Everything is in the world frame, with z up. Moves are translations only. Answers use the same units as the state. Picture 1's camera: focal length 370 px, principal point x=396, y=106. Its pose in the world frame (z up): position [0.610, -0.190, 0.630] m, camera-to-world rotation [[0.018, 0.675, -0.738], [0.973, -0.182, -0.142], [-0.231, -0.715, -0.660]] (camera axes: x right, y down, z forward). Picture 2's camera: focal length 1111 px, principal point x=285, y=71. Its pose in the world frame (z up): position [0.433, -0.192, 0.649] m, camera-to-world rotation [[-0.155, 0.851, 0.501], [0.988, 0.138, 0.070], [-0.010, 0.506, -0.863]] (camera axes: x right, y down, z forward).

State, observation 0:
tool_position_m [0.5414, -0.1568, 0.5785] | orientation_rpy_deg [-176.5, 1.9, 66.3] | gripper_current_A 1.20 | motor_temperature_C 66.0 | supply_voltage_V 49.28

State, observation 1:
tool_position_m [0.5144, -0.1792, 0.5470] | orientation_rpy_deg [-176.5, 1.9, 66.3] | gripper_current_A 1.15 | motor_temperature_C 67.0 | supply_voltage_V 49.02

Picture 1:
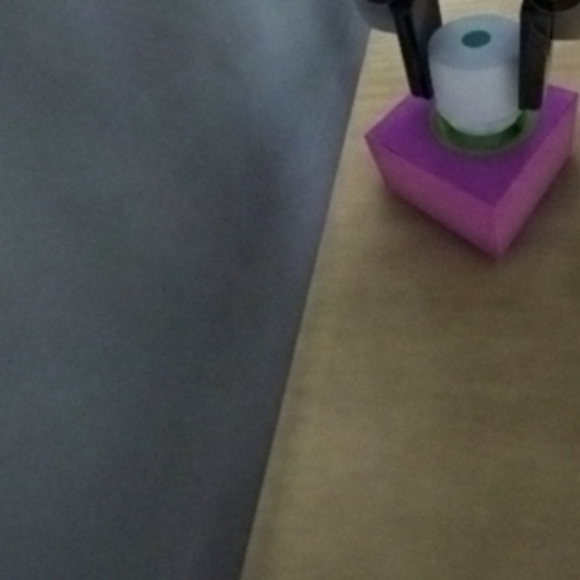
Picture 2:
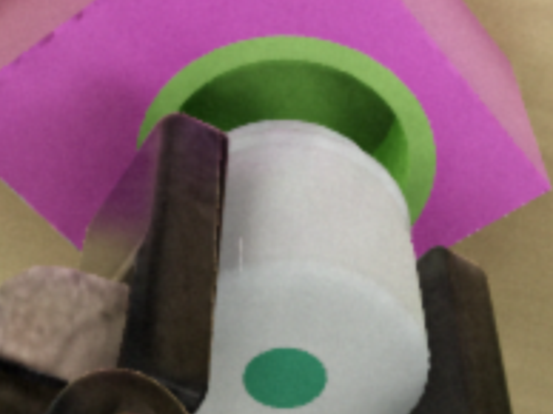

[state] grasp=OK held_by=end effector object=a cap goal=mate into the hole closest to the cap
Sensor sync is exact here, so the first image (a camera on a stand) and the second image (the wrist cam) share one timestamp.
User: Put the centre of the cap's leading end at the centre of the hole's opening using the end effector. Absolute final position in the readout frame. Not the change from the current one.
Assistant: [0.5121, -0.1791, 0.5421]
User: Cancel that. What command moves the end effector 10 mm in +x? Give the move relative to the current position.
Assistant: [0.0100, 0.0000, 0.0000]
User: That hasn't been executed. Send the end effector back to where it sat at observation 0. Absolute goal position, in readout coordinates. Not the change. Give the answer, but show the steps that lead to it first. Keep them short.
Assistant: Now at [0.5144, -0.1792, 0.5470]
Move by [0.0270, 0.0224, 0.0315]
x: 0.5144 + 0.0270 = 0.5414
y: -0.1792 + 0.0224 = -0.1568
z: 0.5470 + 0.0315 = 0.5785
So: [0.5414, -0.1568, 0.5785]
